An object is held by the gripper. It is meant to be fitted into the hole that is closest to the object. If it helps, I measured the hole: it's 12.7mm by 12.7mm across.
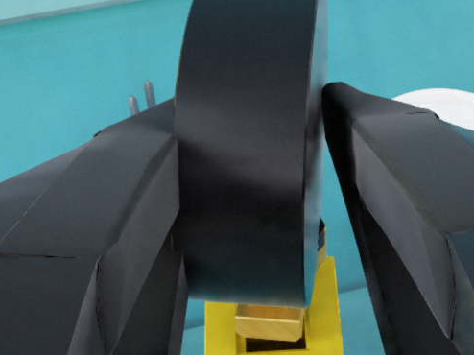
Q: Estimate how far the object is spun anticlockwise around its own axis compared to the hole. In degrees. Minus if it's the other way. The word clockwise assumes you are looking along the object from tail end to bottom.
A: -8.4
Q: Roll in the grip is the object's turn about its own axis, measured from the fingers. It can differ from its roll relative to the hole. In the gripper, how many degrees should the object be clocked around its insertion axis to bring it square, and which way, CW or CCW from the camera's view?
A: 8.0° CCW
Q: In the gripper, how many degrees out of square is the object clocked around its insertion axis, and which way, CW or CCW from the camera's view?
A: 8.0° CW
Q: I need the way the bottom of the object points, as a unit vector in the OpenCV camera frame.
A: [0.05, 0.76, 0.65]
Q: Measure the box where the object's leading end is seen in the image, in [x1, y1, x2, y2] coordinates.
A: [240, 287, 304, 344]
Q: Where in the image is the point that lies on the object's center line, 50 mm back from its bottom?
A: (259, 139)
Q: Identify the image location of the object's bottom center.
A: (272, 315)
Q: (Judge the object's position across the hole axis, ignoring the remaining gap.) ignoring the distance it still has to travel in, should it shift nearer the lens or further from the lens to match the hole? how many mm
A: further from the lens, 1.9 mm
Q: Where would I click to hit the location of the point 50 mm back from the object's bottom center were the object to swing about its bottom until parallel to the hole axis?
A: (257, 147)
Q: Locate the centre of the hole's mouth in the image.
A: (272, 318)
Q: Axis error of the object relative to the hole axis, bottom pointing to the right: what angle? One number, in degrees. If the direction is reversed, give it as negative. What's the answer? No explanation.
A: -0.6
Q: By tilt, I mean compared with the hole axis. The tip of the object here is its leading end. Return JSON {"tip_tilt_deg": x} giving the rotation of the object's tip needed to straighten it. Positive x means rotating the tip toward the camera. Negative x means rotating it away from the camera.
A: {"tip_tilt_deg": -1.8}
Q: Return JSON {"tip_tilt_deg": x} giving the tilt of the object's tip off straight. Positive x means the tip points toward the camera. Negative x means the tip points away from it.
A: {"tip_tilt_deg": 1.8}
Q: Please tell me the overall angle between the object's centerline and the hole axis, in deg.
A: 1.9°
